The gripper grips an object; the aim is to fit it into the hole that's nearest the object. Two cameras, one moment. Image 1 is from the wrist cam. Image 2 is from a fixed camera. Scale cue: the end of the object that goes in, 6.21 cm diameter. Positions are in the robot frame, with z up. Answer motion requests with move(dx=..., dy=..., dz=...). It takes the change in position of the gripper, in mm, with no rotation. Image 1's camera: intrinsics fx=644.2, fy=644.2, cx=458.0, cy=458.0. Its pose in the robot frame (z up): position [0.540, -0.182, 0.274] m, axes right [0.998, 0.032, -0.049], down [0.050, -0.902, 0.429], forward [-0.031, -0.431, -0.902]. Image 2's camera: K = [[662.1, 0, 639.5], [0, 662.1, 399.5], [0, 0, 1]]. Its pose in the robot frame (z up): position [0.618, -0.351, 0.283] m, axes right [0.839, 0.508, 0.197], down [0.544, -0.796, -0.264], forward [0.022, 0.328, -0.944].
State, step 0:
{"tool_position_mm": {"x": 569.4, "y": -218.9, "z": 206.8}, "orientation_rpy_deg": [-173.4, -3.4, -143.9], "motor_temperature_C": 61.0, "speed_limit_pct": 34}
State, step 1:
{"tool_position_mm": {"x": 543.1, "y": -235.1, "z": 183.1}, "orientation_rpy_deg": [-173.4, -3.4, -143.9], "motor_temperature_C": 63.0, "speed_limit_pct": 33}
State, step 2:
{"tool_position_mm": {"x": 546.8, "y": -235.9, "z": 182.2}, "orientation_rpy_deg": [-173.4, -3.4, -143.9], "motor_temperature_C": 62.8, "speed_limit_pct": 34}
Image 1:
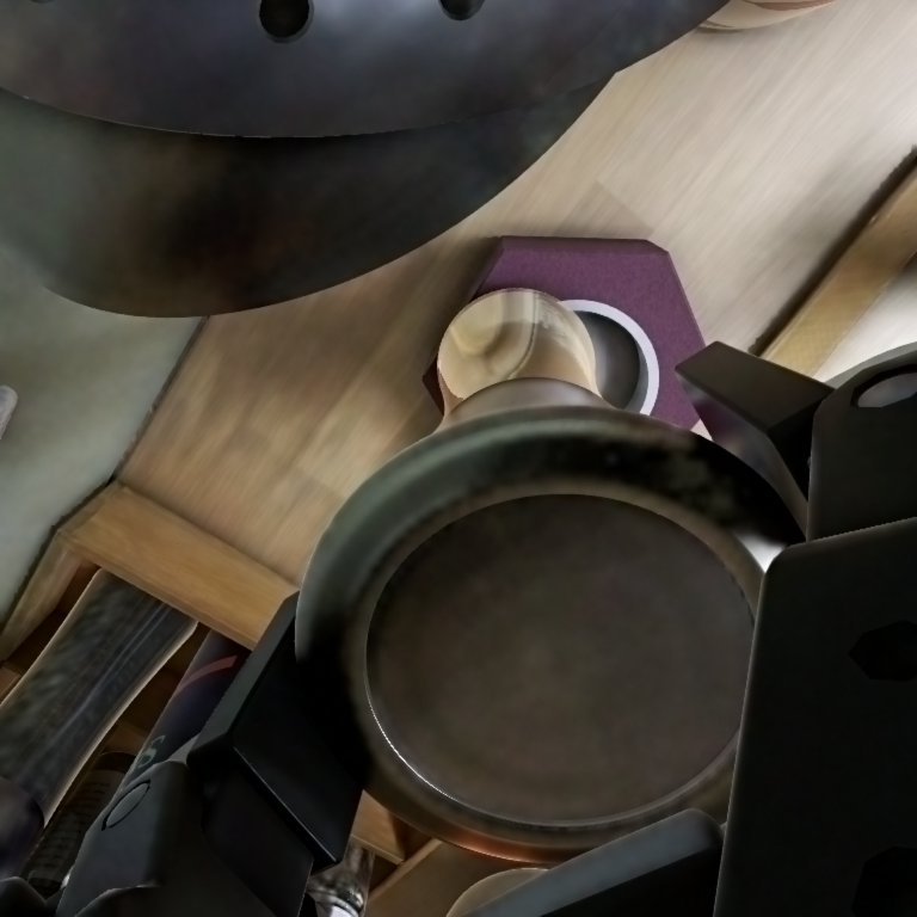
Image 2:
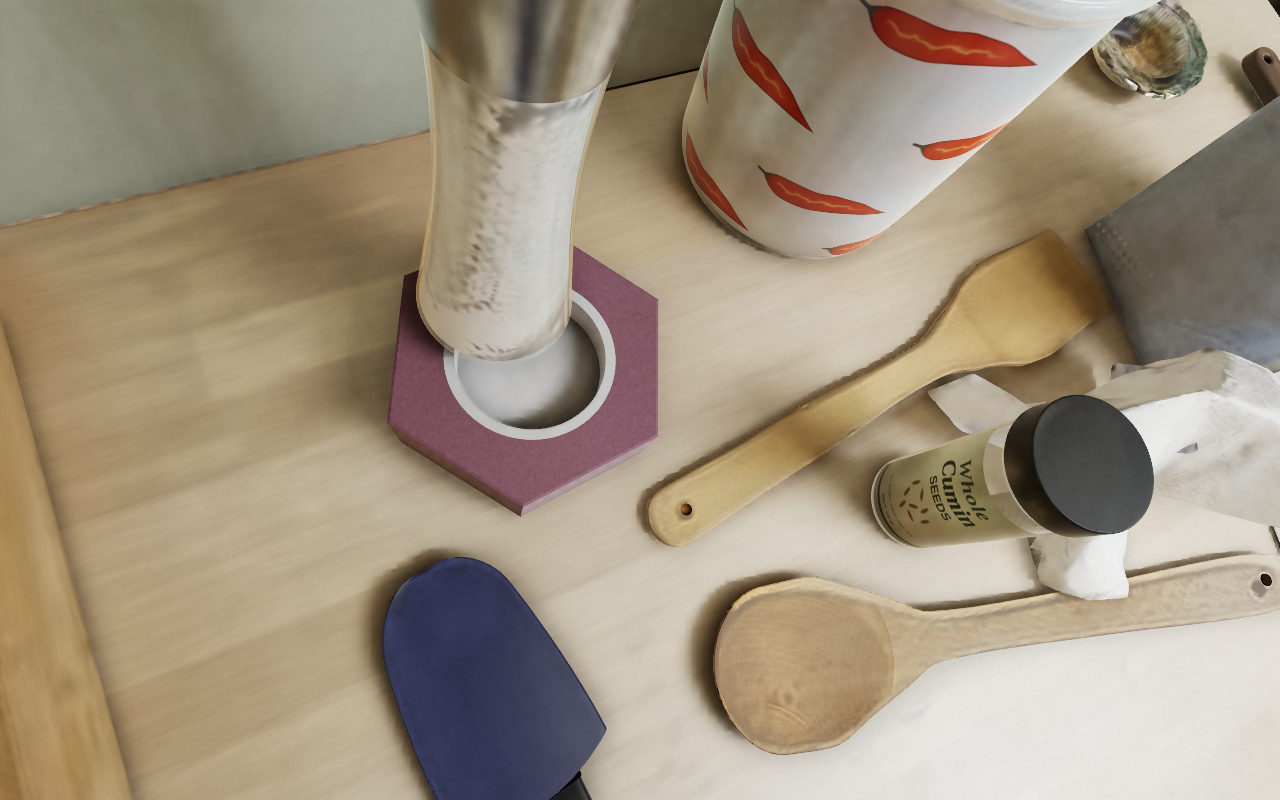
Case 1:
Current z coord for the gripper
182.2
